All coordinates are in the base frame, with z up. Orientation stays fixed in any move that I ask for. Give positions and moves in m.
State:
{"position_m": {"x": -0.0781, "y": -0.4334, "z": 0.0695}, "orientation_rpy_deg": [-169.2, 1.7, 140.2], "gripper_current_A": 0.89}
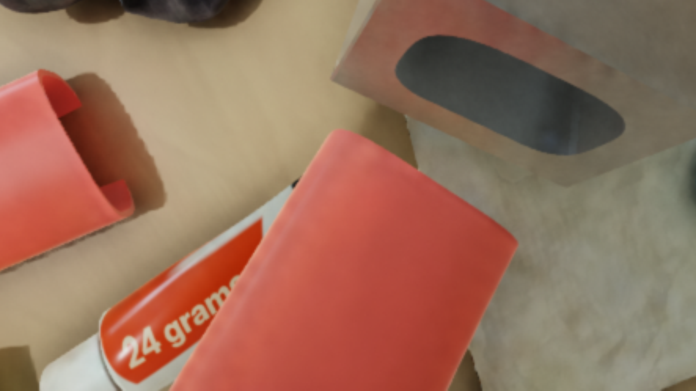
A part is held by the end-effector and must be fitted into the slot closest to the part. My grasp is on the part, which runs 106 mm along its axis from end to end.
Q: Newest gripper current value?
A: 0.89 A
